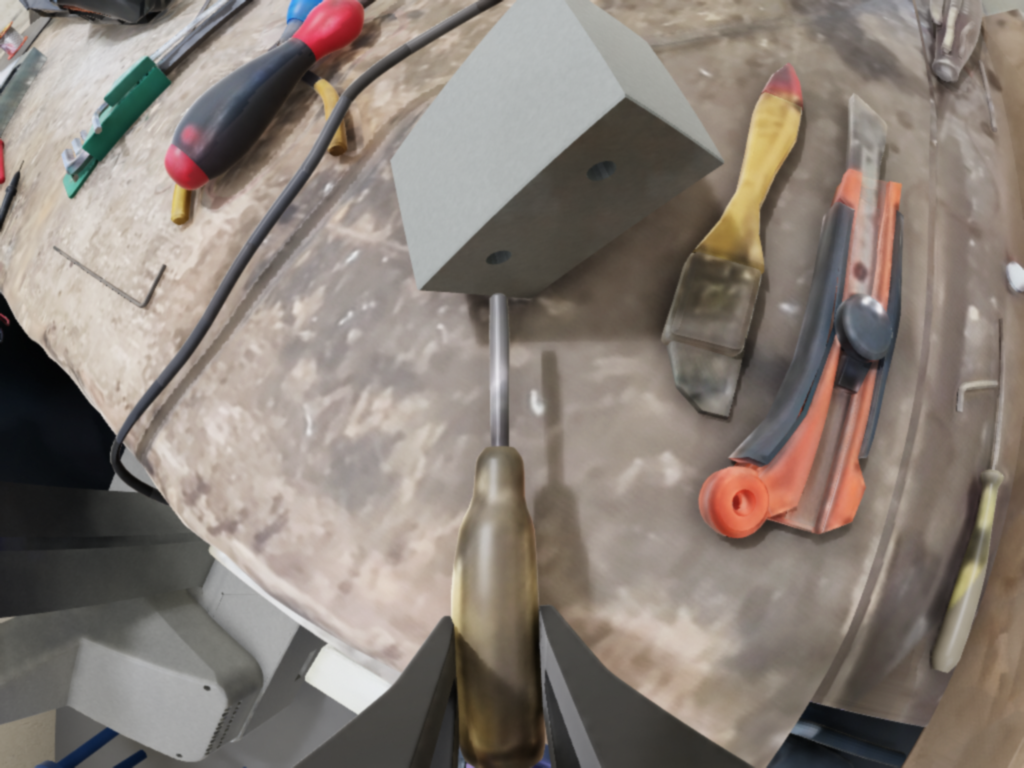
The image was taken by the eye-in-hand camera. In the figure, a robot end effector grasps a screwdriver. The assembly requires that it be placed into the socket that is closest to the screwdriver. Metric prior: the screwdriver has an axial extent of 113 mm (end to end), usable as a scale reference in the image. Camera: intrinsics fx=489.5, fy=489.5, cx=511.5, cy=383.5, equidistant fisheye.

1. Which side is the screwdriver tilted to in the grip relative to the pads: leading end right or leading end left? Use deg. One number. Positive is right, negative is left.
0

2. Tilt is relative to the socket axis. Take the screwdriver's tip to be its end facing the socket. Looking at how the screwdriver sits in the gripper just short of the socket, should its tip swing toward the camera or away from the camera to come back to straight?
Its tip should swing 3° toward the camera.

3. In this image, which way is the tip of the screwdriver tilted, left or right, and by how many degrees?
Right, 14 degrees

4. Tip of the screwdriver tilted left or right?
Right

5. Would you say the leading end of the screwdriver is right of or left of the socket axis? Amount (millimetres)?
3 mm left

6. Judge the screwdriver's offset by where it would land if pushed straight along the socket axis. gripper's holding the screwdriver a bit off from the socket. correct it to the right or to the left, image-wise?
to the right

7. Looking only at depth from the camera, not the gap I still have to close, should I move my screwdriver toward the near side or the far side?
Toward the near side.

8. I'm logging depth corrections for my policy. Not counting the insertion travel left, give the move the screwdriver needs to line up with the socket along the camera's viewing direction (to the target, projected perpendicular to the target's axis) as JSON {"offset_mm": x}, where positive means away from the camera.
{"offset_mm": -5}

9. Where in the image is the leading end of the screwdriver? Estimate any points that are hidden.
(498,295)

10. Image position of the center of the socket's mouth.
(498,257)

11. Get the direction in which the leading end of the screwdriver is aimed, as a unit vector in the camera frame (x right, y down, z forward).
[-0.03, -0.97, 0.26]

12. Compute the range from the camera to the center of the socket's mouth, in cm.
12.1 cm

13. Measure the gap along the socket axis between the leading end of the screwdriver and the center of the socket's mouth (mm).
8

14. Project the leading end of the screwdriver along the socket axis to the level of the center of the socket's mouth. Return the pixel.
(490,269)
